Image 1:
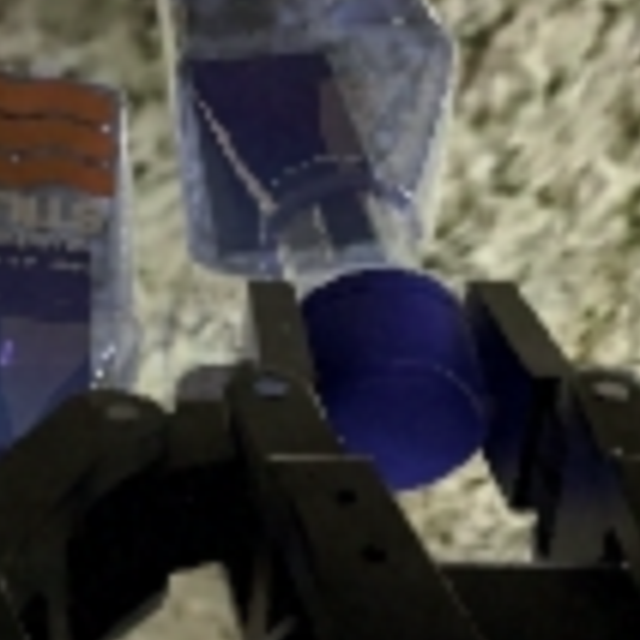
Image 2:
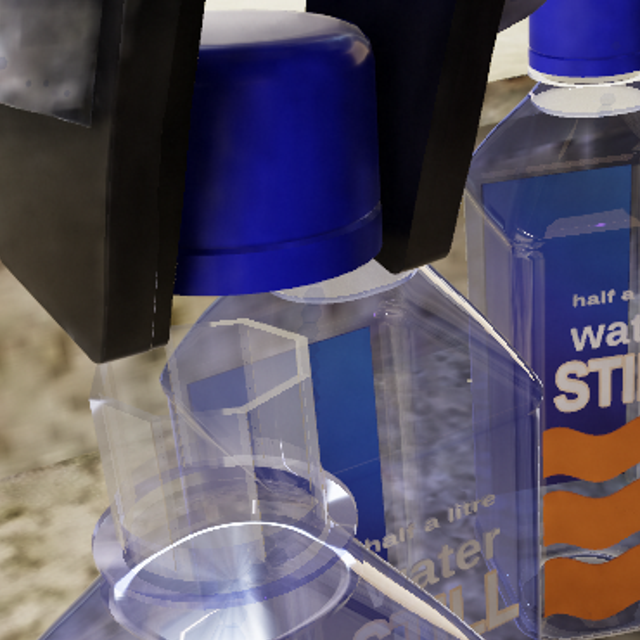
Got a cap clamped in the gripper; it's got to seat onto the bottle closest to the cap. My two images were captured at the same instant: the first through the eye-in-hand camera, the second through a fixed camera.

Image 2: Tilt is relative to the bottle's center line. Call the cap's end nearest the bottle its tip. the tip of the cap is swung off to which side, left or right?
left

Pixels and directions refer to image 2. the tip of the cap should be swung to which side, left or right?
right

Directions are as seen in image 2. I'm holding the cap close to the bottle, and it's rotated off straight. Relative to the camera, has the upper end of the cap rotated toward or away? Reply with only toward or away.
away

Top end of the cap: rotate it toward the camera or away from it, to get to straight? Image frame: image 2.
Toward

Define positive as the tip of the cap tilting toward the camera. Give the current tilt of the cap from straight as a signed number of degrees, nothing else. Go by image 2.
4

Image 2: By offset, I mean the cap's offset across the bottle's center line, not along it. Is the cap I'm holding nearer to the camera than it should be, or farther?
It's nearer than it should be.

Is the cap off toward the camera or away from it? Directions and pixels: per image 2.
toward

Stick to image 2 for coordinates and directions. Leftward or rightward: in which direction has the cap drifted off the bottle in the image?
Rightward

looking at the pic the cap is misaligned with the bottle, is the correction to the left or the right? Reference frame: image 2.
to the left
